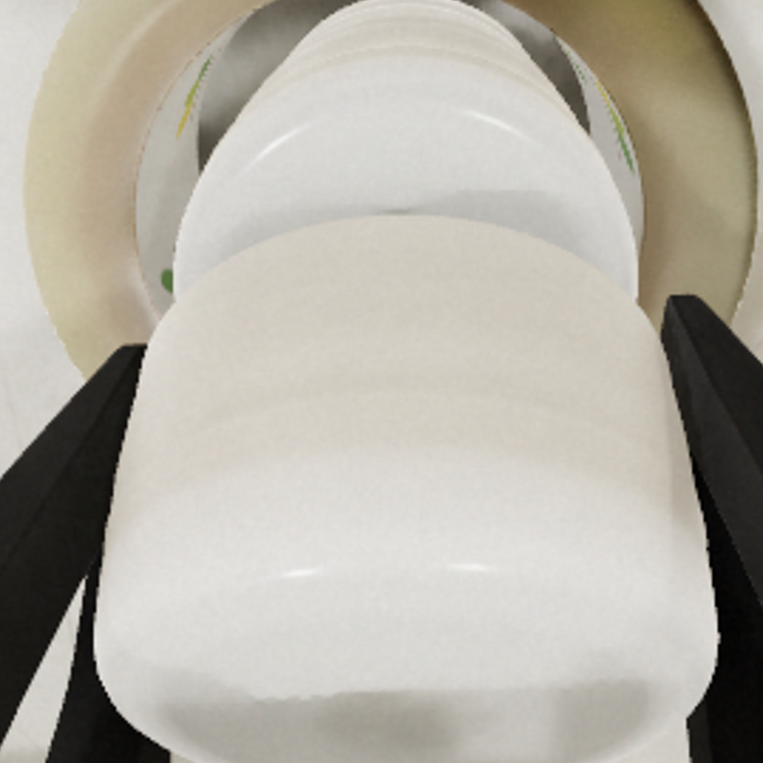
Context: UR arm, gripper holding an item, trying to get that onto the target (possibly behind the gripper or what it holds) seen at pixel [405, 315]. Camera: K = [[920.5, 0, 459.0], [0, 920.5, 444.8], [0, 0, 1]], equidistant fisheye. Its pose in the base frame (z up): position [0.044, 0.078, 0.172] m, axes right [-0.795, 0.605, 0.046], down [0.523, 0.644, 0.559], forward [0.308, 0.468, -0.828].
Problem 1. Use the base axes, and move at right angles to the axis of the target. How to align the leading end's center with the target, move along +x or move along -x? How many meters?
-x, 0.0043 m

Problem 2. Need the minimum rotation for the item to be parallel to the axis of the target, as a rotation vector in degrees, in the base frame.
[15, -12, 0]

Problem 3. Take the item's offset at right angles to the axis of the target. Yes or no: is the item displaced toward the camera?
No

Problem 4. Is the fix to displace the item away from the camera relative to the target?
No

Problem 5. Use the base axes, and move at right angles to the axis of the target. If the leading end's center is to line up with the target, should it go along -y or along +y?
-y

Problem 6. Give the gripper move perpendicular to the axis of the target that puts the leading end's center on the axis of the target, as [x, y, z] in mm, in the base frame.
[-4.3, -5.3, 0.0]

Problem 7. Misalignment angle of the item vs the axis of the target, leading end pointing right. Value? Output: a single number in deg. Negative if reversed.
0

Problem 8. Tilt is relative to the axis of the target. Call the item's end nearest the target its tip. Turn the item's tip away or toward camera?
away

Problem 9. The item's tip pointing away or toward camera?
toward

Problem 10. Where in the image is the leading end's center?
[405, 424]

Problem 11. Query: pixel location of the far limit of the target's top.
[404, 500]

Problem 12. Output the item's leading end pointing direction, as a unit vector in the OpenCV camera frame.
[-0.04, -0.80, 0.60]

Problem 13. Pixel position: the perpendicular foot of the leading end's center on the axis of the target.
[404, 365]

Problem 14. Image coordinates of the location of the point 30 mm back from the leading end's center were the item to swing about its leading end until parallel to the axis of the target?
[405, 641]

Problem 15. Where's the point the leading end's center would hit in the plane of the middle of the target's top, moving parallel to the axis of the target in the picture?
[405, 370]
